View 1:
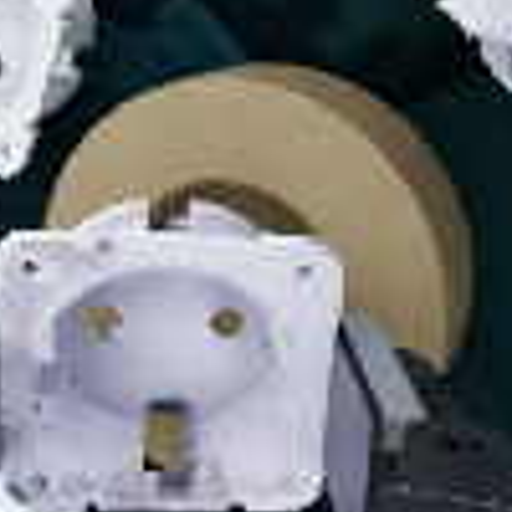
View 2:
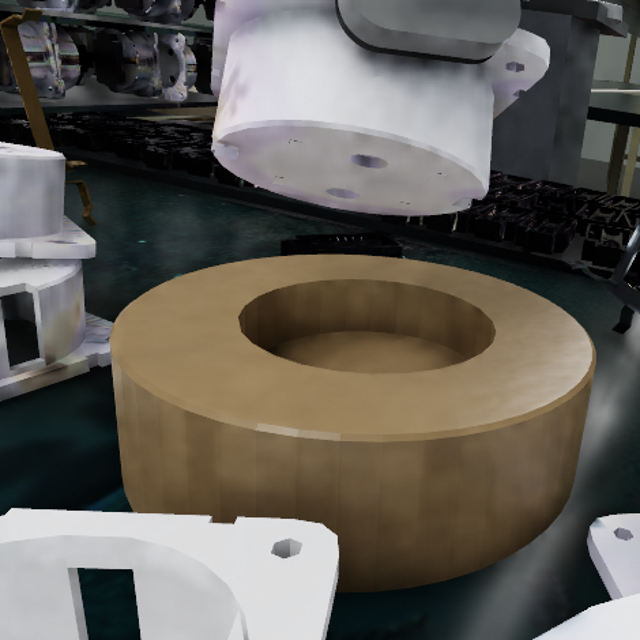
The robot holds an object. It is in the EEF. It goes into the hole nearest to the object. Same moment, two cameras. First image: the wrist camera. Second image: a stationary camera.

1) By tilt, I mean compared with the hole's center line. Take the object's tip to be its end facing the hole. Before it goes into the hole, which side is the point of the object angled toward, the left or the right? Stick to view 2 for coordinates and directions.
It's angled toward the left.
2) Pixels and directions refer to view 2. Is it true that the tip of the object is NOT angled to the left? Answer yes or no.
no
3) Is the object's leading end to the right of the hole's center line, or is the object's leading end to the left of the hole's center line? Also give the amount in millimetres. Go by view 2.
left, 3.8 mm
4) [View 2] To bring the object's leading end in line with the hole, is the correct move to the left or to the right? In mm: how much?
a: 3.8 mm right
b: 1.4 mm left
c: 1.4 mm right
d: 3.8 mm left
a
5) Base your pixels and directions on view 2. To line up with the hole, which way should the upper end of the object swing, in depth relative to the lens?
Toward the lens
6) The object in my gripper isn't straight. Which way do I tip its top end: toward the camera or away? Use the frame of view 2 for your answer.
Toward the camera.
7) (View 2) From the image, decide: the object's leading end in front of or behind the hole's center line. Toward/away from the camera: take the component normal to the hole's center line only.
in front
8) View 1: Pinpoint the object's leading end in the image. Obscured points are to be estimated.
(165, 316)
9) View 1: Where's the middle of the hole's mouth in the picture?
(226, 296)
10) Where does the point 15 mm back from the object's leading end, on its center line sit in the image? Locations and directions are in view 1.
(165, 369)
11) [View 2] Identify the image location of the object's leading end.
(354, 179)
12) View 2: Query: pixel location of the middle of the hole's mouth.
(372, 319)
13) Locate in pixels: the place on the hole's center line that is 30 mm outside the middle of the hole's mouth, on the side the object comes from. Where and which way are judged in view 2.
(382, 139)
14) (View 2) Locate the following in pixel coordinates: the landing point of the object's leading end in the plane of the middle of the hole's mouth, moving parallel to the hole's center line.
(348, 320)
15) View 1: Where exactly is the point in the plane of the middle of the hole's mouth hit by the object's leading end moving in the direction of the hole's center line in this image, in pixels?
(225, 274)
